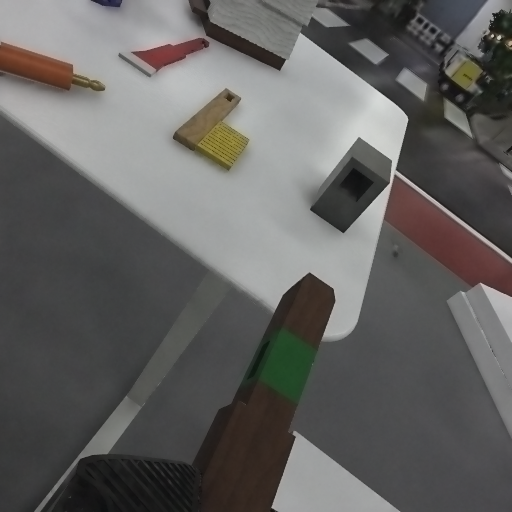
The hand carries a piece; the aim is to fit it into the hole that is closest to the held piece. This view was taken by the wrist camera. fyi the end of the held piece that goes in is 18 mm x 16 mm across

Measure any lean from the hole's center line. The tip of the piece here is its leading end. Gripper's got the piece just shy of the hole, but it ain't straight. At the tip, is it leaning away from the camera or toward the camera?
Toward
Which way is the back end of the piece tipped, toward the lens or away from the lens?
Away from the lens
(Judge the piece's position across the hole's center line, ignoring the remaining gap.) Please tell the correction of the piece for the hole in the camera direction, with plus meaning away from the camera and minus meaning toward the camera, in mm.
+4.4 mm
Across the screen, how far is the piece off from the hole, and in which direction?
5.9 mm to the left
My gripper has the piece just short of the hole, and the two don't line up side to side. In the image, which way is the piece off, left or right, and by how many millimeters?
Left, 5.9 mm
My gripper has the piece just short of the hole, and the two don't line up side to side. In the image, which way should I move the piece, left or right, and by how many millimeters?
Right, 5.9 mm
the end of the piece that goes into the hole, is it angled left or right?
right
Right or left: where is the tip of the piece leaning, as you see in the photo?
right
